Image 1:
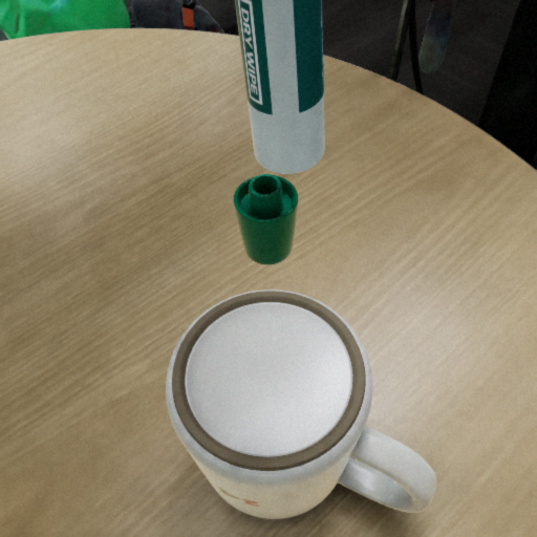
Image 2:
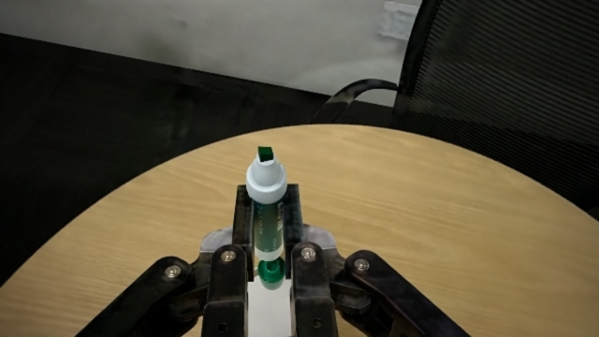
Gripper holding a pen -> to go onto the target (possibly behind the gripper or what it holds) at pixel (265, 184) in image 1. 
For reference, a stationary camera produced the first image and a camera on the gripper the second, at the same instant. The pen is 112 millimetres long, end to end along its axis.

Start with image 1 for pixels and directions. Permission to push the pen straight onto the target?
No. Swing the pen's tail end 3° right, pivoting on its bottom. Shift the pen 6.9 mm left and 2.2 mm to the far side. Then slide it straight on.
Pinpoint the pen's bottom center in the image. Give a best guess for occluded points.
(289, 150)
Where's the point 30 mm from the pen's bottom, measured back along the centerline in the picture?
(281, 42)
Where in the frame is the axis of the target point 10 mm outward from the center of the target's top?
(263, 158)
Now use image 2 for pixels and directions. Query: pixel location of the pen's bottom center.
(268, 246)
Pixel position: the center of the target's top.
(272, 265)
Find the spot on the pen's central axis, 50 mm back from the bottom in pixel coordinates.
(267, 215)
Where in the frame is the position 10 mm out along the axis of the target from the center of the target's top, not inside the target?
(271, 260)
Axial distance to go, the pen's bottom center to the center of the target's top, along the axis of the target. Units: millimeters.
14.4 mm
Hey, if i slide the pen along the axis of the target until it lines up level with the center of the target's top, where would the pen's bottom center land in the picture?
(268, 255)
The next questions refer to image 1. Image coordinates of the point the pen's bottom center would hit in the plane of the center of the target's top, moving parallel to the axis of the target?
(289, 189)
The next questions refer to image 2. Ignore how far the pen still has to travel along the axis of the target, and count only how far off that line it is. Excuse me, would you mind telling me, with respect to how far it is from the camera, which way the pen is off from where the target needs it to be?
Too far from the camera
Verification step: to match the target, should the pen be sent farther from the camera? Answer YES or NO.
NO
